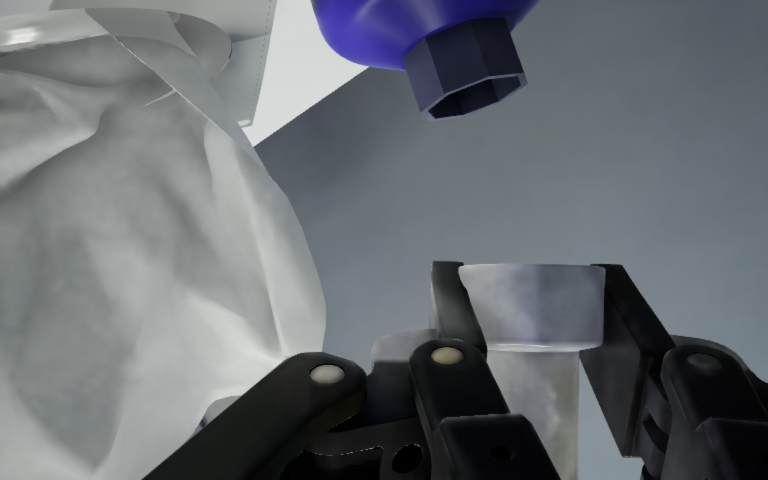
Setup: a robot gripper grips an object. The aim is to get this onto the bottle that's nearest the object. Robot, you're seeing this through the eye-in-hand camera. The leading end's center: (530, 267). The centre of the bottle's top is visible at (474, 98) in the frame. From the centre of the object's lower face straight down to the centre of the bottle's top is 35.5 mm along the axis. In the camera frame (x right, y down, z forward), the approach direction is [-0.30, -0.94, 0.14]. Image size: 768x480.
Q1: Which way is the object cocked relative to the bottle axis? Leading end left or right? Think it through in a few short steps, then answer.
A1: Leading end at (530, 267)
20 mm back along its center line: (530, 369)
If it were straight, that would be at (564, 364)
The difference has a component of 33.3 px left
At about 5.16 px/mm, that's 33.3 / 5.16 = 6.5 mm
Its rear end leans asin(6.5 / 20) = 19° that way, so its leading end points right
Answer: right
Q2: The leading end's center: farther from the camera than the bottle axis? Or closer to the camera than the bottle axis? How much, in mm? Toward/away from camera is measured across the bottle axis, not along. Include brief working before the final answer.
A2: Leading end at (530, 267), bottle at (474, 98)
Gap along the axis ≈ 35.5 mm
Pushed straight on, it lands at (474, 102)
Its miss has a component of 3.4 px farther from the camera
Scale that way ≈ 1.28 px/mm
Offset = 3.4 / 1.28 = 2.7 mm
Answer: 2.7 mm farther
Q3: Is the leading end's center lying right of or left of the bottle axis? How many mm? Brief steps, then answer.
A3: Leading end at (530, 267), bottle at (474, 98)
Gap along the axis ≈ 35.5 mm
Pushed straight on, it lands at (474, 102)
Its miss has a component of 2.0 px left
Scale that way ≈ 5.0 px/mm
Offset = 2.0 / 5.0 = 0.4 mm
Answer: 0.4 mm left
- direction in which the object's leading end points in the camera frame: [0.02, -1.00, 0.08]
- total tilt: 19°
